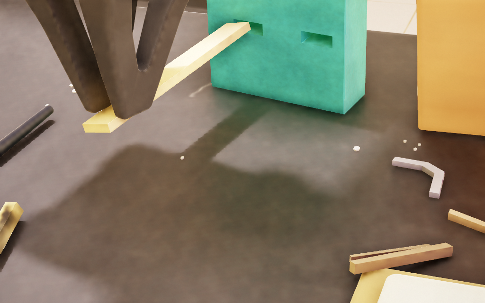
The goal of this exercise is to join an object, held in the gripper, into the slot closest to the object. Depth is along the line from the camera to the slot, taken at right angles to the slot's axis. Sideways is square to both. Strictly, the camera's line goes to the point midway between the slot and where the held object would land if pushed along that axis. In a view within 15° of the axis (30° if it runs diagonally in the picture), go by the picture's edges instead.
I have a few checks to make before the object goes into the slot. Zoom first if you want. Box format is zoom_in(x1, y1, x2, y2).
zoom_in(190, 0, 310, 120)
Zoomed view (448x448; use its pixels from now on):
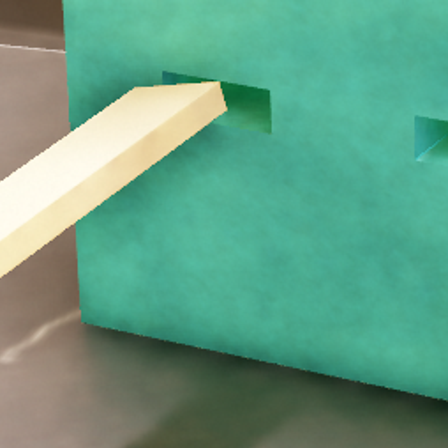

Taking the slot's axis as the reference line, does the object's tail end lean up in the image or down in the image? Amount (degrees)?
down, 0.4°
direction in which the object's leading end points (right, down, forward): [0.50, -0.45, 0.74]
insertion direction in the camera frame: [0.49, -0.44, 0.75]
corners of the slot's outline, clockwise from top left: [162, 70], [270, 89], [271, 134], [164, 114]

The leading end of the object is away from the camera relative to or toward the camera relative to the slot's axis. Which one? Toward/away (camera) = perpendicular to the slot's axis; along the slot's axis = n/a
away

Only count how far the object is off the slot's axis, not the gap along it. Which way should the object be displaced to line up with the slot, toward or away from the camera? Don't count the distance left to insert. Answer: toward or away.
toward
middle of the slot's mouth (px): [216, 102]

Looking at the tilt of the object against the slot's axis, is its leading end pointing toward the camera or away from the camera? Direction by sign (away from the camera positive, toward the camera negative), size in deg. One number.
-1.2

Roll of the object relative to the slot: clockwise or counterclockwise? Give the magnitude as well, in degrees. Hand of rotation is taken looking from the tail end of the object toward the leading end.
counterclockwise, 14.5°

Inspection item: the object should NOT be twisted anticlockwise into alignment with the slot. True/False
True
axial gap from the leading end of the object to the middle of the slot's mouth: 2.4 mm

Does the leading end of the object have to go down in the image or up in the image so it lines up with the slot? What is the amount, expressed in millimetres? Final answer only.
down, 2.4 mm

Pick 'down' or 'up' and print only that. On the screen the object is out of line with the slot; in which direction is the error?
up
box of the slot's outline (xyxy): [162, 70, 271, 134]
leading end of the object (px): [182, 97]
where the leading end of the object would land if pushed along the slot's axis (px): [194, 89]
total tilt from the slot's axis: 1.3°
